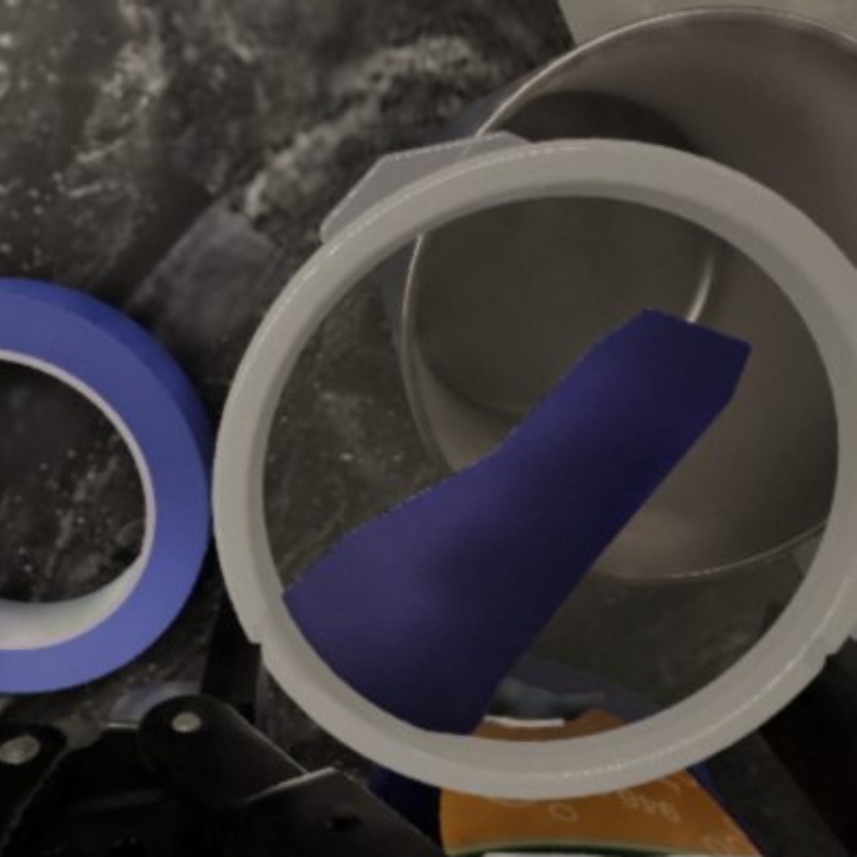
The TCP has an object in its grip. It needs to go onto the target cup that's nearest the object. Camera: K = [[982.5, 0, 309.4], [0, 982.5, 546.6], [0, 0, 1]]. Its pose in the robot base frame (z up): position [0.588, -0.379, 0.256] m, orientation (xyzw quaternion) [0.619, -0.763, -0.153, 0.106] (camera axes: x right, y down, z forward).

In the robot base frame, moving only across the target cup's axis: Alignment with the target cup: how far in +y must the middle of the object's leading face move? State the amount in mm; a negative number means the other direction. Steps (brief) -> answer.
Move right ≈ 26.2 mm, along [-0.21, -0.98, 0.00]
Move down in the image ≈ -21.6 mm, along [-0.98, 0.21, 0.00]
y: 26.2 × -0.98 + -21.6 × 0.21 = -30.2 mm
Answer: -30.2

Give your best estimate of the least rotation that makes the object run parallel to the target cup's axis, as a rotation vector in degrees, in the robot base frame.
[0, 0, 0]

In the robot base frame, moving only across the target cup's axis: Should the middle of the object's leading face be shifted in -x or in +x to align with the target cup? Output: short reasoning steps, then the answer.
Move right ≈ 26.2 mm, along [-0.21, -0.98, 0.00]
Move down in the image ≈ -21.6 mm, along [-0.98, 0.21, 0.00]
x: 26.2 × -0.21 + -21.6 × -0.98 = 15.7 mm
Answer: +x

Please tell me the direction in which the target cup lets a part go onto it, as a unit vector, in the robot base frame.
[0.00, 0.00, -1.00]

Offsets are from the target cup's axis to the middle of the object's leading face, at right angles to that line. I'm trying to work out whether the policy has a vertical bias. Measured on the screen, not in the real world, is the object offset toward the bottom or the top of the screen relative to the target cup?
Bottom

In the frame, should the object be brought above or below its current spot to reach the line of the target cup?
Above

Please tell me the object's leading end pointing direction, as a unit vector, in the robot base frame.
[-0.01, 0.00, -1.00]

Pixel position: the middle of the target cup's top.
(685, 326)

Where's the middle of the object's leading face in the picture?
(531, 506)

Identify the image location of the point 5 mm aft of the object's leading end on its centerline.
(538, 517)

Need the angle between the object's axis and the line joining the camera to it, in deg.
22°

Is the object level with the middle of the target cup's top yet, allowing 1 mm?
no

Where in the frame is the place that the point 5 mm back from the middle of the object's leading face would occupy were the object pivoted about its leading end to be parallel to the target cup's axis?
(538, 518)

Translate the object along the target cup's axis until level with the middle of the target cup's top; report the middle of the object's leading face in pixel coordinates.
(505, 459)
